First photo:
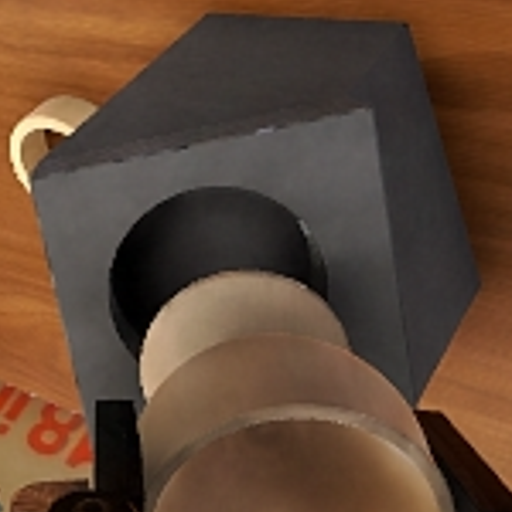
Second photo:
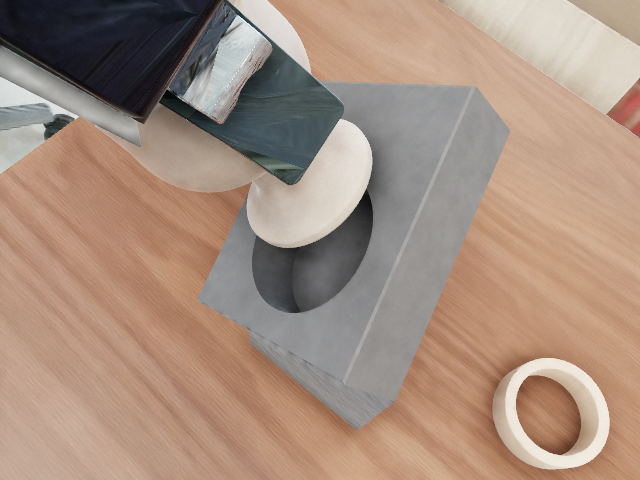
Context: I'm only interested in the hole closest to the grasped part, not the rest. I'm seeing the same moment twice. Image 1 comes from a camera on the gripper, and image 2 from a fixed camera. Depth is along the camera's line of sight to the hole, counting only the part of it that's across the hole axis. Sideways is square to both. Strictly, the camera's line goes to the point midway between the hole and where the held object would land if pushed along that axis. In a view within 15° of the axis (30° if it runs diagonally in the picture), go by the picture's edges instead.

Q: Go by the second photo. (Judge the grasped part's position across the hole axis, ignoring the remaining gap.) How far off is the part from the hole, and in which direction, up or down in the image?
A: 13.0 mm up
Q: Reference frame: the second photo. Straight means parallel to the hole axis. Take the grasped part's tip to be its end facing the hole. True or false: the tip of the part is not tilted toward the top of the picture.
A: True
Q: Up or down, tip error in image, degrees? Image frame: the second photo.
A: Down 7°
